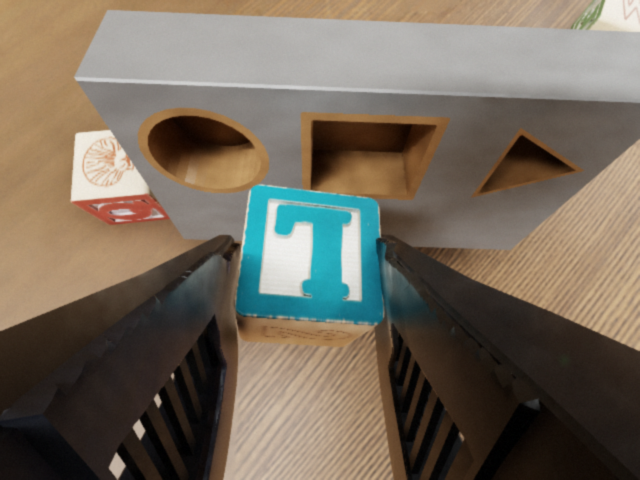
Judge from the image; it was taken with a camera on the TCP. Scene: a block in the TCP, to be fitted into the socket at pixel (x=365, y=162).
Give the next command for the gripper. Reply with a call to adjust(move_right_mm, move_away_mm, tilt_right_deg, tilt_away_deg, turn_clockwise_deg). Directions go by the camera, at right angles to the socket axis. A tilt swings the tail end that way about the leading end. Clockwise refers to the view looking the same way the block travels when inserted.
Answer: adjust(16.2, -0.3, 0, -2, -8)

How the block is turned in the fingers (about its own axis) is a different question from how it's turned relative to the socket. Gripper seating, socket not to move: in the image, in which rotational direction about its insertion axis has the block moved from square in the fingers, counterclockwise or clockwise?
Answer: Clockwise

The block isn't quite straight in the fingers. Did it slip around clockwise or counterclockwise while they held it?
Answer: It slipped around clockwise, 9 degrees.

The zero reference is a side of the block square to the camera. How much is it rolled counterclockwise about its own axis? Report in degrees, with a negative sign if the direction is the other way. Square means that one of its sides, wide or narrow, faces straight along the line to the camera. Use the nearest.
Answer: -7
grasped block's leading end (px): (307, 220)
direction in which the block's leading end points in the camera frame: [0.03, -0.90, 0.43]
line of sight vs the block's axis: 61°
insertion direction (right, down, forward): [0.02, -0.89, 0.46]
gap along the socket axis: 1.91 cm
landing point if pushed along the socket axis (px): (310, 164)
